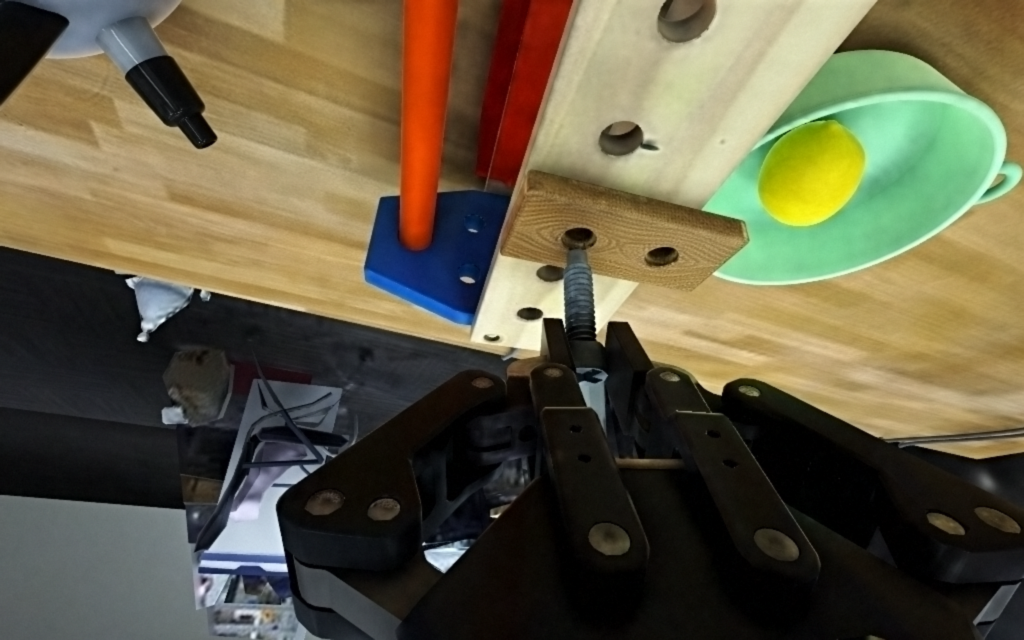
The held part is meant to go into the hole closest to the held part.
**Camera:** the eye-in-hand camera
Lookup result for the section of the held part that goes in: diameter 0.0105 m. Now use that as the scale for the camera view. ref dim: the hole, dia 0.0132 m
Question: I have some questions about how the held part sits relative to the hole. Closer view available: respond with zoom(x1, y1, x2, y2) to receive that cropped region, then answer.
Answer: zoom(510, 230, 640, 360)
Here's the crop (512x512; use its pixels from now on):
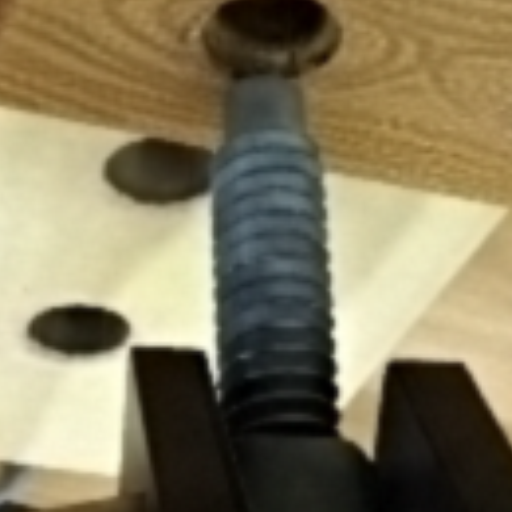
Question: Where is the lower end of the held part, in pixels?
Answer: (262, 96)
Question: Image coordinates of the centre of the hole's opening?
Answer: (269, 37)
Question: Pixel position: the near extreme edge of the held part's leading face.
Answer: (262, 71)
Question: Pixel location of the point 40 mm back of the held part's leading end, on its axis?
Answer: (280, 454)
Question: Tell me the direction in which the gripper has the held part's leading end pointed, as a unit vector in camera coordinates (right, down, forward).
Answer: [0.02, -0.88, 0.48]
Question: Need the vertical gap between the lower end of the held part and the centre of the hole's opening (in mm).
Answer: 2 mm
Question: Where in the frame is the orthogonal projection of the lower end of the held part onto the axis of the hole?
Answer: (269, 54)
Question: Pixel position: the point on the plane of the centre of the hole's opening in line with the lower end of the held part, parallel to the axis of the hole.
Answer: (262, 80)
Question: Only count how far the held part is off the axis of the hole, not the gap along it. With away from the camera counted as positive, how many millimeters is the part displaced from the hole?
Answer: 7 mm
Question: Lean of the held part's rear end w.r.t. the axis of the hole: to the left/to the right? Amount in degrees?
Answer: Right, 1 degree
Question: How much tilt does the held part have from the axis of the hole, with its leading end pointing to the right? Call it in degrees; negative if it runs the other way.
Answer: -1
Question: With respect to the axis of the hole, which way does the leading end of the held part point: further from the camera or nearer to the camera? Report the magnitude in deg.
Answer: 0 degrees
